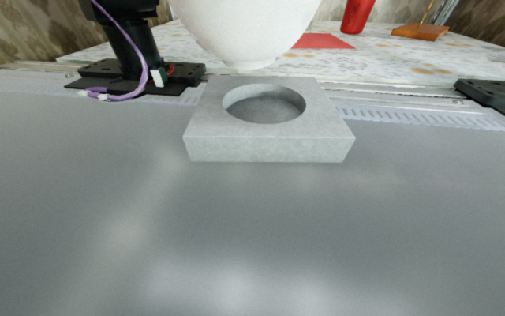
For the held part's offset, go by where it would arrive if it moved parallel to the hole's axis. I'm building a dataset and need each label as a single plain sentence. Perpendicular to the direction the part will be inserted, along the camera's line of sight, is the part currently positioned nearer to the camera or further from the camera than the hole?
It is positioned further from the camera.
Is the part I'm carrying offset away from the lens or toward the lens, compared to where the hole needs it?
It's offset away from the lens.
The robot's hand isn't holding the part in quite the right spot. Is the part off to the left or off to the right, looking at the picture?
It's off to the left.
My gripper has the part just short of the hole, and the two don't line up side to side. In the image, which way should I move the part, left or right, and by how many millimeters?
Right, 16.1 mm
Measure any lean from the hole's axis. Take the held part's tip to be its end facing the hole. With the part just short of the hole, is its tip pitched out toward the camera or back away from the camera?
Back away from the camera
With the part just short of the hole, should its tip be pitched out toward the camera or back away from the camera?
Out toward the camera
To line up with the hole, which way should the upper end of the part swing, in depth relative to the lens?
Away from the lens
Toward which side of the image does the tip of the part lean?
Right
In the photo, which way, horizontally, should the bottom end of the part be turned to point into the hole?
Left
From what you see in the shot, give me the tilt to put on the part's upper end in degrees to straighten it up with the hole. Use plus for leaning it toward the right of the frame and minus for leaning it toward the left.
2.5°
